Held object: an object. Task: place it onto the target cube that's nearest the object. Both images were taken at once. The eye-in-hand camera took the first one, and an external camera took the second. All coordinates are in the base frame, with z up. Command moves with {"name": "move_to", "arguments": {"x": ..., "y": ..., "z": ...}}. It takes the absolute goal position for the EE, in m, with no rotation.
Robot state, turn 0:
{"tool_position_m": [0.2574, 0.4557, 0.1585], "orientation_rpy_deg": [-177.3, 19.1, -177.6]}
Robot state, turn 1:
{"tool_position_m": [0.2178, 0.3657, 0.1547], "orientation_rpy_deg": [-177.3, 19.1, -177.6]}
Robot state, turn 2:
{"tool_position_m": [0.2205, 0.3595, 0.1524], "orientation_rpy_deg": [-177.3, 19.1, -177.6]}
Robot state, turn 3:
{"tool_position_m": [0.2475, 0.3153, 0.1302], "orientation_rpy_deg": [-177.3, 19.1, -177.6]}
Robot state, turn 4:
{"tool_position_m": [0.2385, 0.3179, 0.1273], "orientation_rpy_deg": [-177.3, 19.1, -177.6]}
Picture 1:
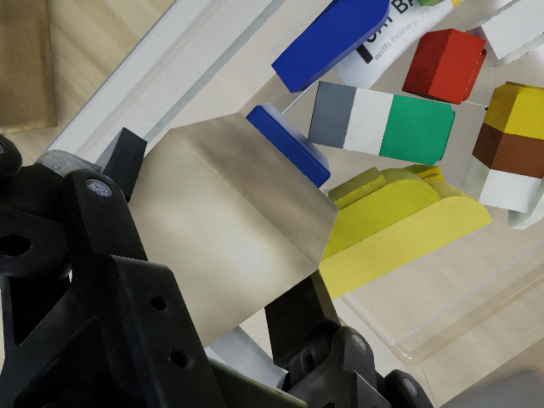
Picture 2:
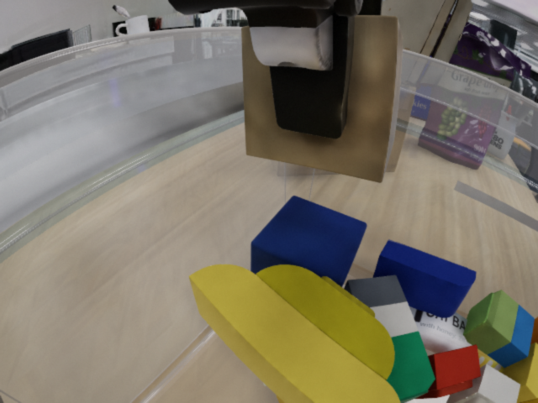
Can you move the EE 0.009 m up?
{"name": "move_to", "arguments": {"x": 0.2385, "y": 0.3179, "z": 0.1363}}
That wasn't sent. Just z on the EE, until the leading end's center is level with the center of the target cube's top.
{"name": "move_to", "arguments": {"x": 0.2385, "y": 0.3179, "z": 0.0780}}
